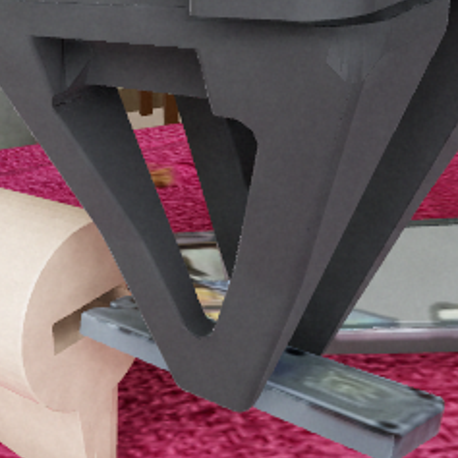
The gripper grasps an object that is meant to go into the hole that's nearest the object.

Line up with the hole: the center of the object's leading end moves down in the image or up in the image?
Down
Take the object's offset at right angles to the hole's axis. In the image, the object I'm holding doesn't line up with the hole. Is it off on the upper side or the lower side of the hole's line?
upper
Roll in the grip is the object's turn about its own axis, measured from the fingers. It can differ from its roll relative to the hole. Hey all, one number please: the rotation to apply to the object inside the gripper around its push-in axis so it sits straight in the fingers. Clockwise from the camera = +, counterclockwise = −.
-11°
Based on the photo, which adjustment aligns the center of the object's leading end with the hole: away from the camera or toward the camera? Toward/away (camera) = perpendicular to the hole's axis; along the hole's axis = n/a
Away
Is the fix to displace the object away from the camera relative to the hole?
Yes
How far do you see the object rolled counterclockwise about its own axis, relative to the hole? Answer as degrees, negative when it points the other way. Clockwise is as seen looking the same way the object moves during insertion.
-13
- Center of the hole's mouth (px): (92, 316)
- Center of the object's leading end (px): (105, 310)
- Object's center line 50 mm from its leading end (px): (329, 394)
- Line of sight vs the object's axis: 55°
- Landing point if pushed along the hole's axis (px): (90, 305)
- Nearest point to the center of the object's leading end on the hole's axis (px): (107, 321)
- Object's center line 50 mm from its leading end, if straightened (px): (331, 390)
